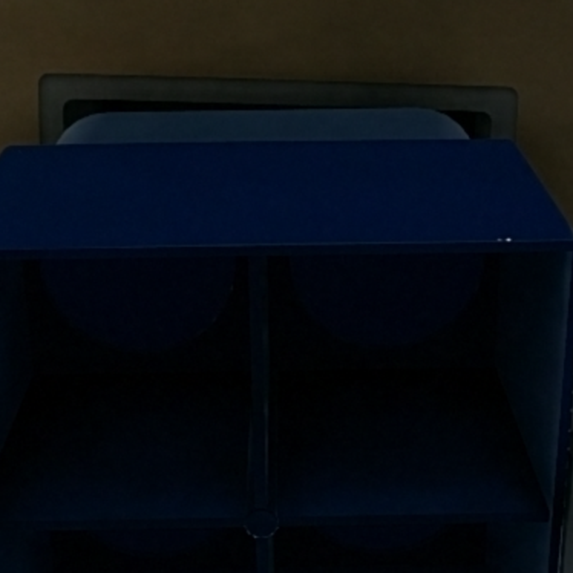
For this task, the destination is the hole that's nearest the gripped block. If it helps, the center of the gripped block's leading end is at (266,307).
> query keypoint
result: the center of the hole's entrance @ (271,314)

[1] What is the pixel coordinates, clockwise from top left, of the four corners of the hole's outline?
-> (62,98), (492,111), (468,519), (69,499)

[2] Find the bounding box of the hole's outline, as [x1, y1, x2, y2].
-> [62, 98, 492, 519]

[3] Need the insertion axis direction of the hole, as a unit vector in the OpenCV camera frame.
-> [0.06, -0.21, 0.98]

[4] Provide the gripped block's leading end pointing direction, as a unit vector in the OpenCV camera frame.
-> [-0.02, -0.37, 0.93]

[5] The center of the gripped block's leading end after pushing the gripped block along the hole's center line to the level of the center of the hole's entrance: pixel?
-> (270,297)

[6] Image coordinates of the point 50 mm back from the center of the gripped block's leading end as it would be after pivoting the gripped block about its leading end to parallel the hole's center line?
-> (227,414)

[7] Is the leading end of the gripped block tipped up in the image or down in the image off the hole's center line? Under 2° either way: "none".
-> up

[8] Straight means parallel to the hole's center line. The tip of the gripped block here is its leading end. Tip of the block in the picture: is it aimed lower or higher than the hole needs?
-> higher

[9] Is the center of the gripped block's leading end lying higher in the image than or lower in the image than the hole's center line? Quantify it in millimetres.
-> higher, 2.7 mm

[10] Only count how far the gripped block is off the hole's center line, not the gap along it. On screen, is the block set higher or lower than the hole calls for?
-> higher

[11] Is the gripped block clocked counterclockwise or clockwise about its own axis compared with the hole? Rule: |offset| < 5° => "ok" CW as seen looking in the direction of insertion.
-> ok

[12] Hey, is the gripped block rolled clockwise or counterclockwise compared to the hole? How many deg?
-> counterclockwise, 2°

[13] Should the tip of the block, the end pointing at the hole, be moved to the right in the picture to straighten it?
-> Yes

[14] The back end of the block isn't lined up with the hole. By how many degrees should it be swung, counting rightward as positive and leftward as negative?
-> -4°
